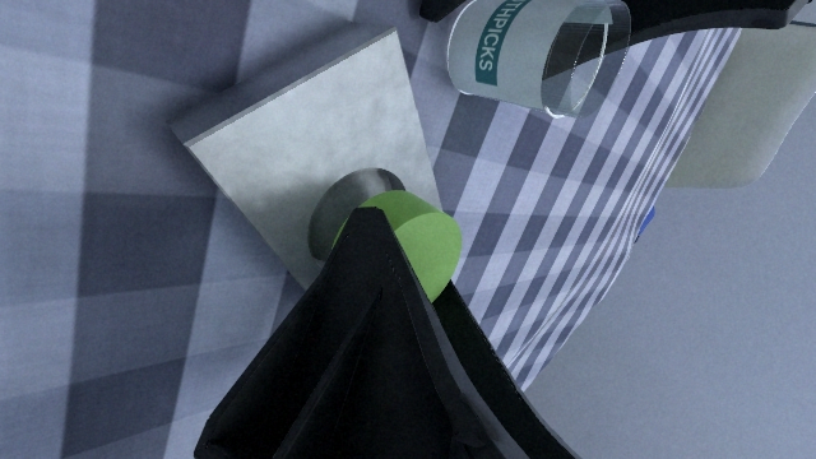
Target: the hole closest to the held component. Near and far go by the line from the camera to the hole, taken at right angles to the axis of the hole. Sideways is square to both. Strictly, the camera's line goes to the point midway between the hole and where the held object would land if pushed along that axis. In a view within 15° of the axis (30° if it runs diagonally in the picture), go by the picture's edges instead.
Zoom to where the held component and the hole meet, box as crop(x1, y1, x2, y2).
crop(250, 120, 470, 340)
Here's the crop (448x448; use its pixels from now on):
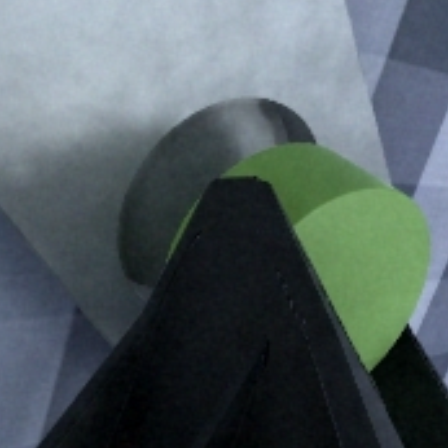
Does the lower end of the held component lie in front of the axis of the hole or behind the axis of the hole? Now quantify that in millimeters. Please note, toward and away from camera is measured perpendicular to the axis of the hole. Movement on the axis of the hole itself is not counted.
0.8 mm in front
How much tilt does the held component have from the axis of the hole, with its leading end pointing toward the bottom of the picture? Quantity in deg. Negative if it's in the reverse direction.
-1
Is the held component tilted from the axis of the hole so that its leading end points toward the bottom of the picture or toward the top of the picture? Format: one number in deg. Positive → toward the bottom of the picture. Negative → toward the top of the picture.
-1
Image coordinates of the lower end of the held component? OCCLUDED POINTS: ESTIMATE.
[271, 254]
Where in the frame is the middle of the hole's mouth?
[229, 212]
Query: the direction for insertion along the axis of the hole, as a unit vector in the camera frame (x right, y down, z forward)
[-0.63, -0.43, 0.64]
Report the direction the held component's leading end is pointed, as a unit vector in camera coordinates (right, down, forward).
[-0.62, -0.44, 0.65]
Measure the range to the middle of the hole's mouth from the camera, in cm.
15.9 cm
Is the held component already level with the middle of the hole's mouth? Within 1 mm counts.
no
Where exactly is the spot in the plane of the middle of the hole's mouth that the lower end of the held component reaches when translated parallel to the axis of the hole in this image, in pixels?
[223, 216]
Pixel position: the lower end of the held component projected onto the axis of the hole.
[278, 249]
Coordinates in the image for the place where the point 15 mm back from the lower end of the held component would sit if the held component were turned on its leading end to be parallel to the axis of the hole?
[316, 290]
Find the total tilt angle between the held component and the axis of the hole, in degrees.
1
